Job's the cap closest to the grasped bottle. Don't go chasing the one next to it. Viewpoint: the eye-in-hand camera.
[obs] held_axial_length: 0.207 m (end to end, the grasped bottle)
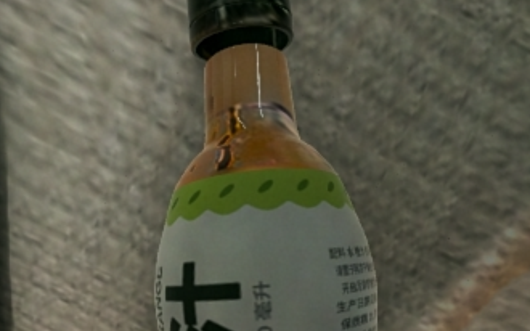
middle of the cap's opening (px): [242, 46]
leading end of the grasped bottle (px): [245, 69]
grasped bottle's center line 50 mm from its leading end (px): [258, 228]
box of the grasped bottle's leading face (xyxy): [204, 43, 287, 89]
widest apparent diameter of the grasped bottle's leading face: 83 px
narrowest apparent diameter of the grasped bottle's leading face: 45 px
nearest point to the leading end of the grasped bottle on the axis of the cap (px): [244, 67]
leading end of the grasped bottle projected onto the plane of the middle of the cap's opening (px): [243, 48]
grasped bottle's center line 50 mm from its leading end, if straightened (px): [259, 227]
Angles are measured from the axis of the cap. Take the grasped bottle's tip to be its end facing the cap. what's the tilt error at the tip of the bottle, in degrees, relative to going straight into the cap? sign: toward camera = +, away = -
-11.6°
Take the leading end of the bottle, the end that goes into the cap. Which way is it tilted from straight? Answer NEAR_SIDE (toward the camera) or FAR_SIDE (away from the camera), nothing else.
FAR_SIDE
